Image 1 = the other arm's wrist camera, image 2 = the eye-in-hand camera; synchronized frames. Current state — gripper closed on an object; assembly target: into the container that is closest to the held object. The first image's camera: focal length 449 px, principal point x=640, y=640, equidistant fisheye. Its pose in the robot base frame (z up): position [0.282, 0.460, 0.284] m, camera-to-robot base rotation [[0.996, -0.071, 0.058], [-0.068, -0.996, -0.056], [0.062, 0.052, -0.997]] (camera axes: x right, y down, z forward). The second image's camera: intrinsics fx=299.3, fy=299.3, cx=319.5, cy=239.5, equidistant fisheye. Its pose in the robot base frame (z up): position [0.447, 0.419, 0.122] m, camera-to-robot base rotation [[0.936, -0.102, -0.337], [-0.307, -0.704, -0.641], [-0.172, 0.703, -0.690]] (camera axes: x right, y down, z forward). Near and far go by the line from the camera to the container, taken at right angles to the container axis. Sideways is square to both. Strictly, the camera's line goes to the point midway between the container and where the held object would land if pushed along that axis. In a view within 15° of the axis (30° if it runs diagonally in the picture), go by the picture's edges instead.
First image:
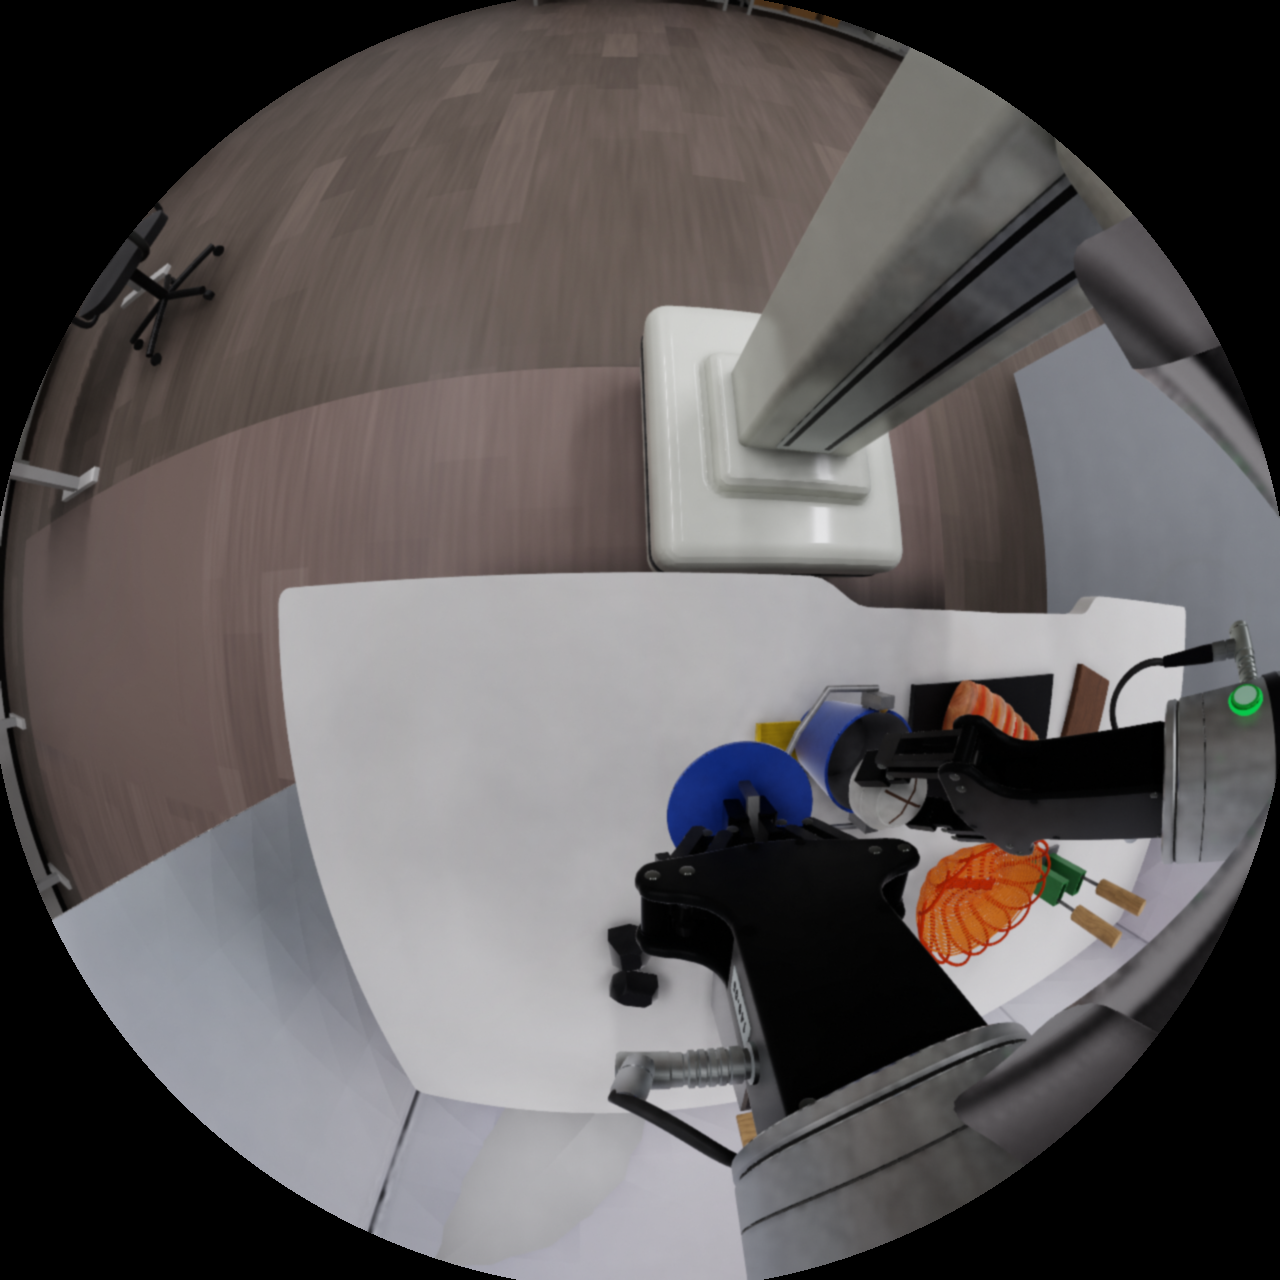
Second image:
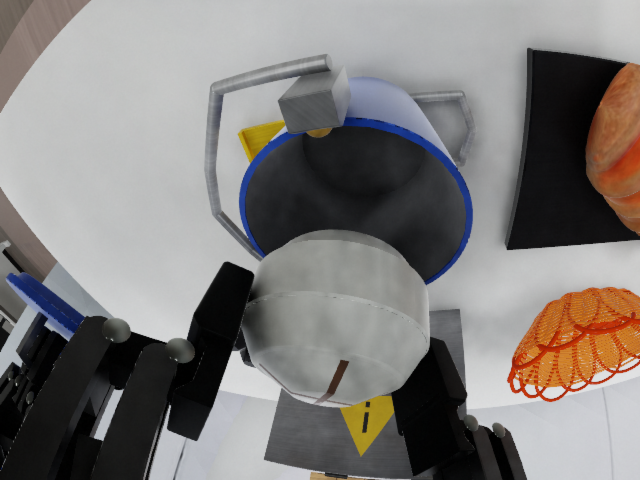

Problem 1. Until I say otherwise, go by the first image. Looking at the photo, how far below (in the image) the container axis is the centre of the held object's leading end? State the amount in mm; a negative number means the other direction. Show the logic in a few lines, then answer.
Leading end at x=875, y=780, container at x=872, y=763
Gap along the axis ≈ 9.6 mm
Pushed straight in, it lands at x=867, y=774
Its miss has a component of 13.0 px toward the bottom of the picture
Scale that way ≈ 1.69 px/mm
Offset = 13.0 / 1.69 = 7.7 mm
Answer: 7.7

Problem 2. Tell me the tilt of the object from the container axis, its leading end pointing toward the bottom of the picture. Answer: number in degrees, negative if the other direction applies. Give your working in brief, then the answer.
Leading end at x=875, y=780
30 mm back along its center line: x=903, y=799
If it were straight, that would be at x=904, y=798
The difference has a component of 1.2 px toward the bottom of the picture
At about 1.93 px/mm, that's 1.2 / 1.93 = 0.6 mm
Its rear end leans asin(0.6 / 30) = 1° that way, so its leading end points toward the top of the picture
Answer: -1
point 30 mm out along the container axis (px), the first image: x=900, y=778
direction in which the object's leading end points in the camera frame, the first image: [-0.06, -0.07, 1.00]
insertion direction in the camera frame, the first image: [-0.06, -0.05, 1.00]
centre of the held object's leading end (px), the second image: x=343, y=276
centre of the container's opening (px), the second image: x=352, y=231
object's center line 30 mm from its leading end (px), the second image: x=325, y=382
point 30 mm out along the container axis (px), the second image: x=338, y=329
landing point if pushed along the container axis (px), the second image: x=347, y=250
